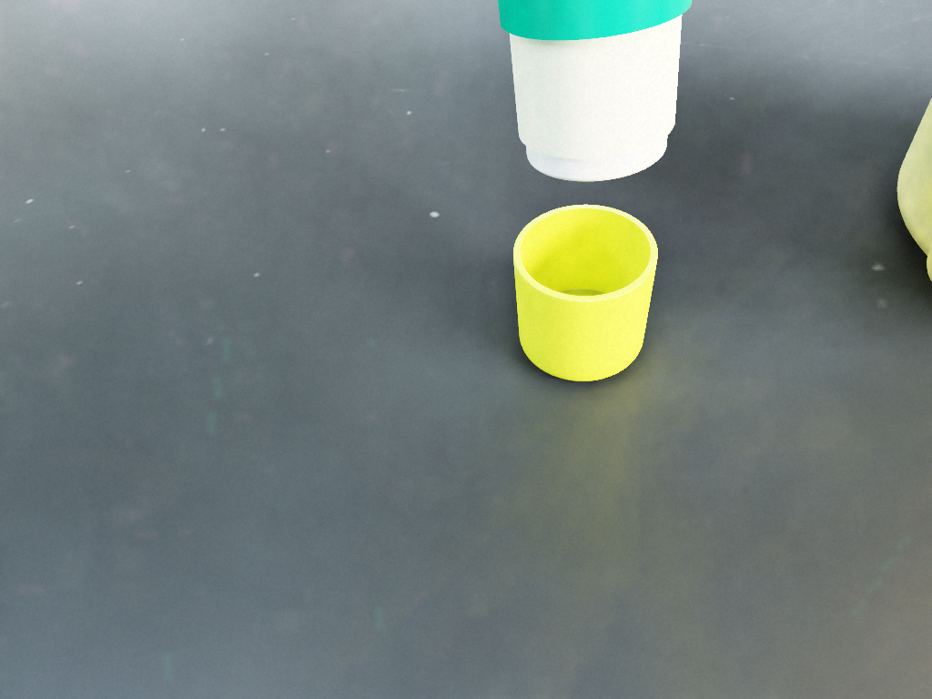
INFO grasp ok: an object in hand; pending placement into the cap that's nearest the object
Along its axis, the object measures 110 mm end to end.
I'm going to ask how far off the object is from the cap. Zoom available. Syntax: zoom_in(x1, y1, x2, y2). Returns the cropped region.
zoom_in(390, 20, 820, 450)
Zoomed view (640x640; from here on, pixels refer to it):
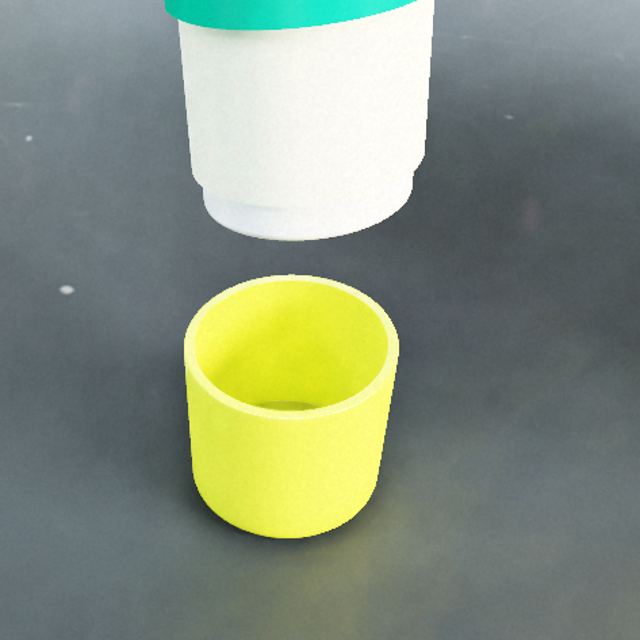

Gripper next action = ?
Tilt the object's back end 4 degrees right and 10 degrees to the near side, pivoting on its lower end. Move the object 1.1 mm left and 2.7 mm to the far side. Then guide it straight in.
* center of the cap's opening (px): [289, 341]
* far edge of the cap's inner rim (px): [293, 280]
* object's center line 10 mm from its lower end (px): [304, 113]
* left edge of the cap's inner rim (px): [194, 339]
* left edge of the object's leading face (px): [204, 201]
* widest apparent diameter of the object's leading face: 207 px
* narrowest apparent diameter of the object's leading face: 88 px
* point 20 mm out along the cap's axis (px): [295, 225]
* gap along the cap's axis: 26.3 mm
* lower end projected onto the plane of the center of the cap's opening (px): [296, 354]
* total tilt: 10 degrees
